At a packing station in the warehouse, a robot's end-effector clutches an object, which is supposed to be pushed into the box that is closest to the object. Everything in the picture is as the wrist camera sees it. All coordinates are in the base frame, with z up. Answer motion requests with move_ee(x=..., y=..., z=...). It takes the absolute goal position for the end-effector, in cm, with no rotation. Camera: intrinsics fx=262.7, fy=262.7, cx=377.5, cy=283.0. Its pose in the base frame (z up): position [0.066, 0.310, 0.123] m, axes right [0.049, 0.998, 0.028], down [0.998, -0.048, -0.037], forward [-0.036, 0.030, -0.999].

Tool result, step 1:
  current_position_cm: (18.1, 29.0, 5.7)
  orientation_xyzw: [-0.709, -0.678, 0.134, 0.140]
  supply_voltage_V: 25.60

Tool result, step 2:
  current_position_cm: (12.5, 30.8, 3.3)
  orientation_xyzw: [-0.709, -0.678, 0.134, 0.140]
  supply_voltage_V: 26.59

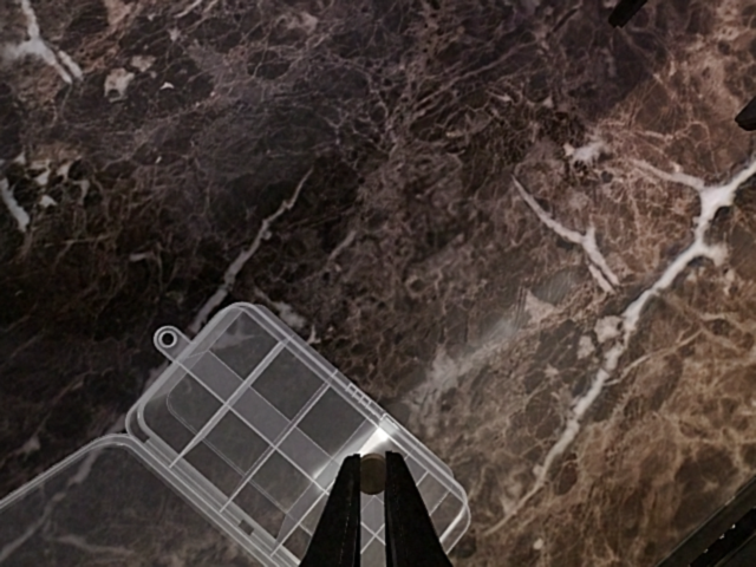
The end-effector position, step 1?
(18.1, 29.0, 5.7)

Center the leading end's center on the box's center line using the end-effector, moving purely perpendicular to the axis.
move_ee(x=11.8, y=29.1, z=3.3)
